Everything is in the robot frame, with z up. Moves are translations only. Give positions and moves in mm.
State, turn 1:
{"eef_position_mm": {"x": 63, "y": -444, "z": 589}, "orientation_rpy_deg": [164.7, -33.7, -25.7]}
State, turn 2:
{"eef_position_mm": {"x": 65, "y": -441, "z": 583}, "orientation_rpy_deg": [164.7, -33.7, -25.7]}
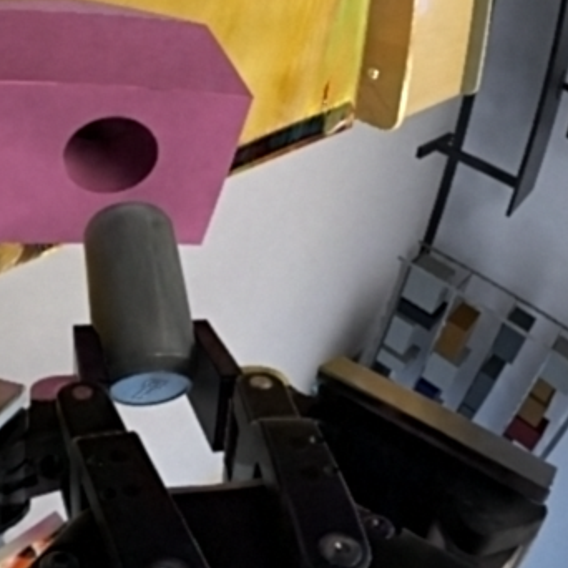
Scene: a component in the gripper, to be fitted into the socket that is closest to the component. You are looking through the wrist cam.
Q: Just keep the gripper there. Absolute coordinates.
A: {"x": 65, "y": -441, "z": 583}
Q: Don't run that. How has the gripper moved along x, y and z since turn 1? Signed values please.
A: {"x": 2, "y": 3, "z": -6}
